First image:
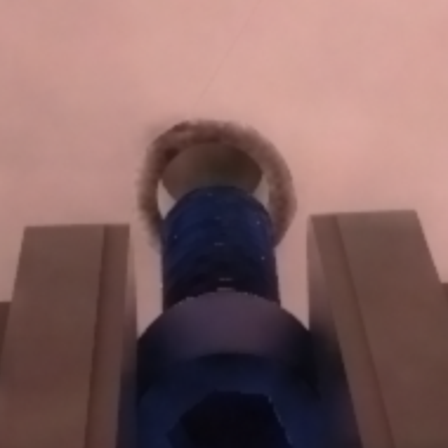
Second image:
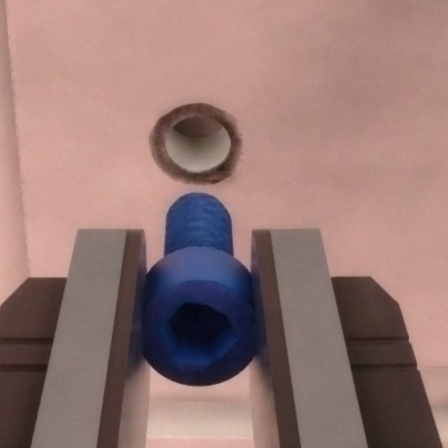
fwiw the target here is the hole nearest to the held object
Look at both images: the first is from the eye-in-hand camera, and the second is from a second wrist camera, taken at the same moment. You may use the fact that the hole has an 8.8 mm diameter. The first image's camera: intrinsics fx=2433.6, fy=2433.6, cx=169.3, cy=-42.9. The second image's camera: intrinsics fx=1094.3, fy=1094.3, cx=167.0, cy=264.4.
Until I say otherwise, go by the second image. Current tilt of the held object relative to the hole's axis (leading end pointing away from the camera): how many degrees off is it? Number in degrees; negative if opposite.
10
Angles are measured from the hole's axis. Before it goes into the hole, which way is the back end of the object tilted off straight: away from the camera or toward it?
The back end is tilted 10° toward the camera.
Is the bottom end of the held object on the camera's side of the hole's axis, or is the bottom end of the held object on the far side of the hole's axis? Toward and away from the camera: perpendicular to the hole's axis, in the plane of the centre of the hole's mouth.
Far side
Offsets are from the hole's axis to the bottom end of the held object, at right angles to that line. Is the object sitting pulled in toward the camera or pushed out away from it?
Pushed out away from the camera, 2.0 mm.
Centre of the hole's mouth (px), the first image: [213, 196]
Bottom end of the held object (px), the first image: [216, 232]
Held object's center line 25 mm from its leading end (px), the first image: [228, 415]
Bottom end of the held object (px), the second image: [198, 222]
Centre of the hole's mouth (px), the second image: [197, 145]
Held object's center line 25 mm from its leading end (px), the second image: [198, 320]
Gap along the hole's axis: 15.7 mm
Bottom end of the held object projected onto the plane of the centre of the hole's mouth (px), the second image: [197, 158]
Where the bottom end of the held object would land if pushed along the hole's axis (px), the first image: [212, 172]
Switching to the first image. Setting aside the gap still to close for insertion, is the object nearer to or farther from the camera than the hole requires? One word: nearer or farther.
nearer
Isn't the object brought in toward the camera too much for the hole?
Yes
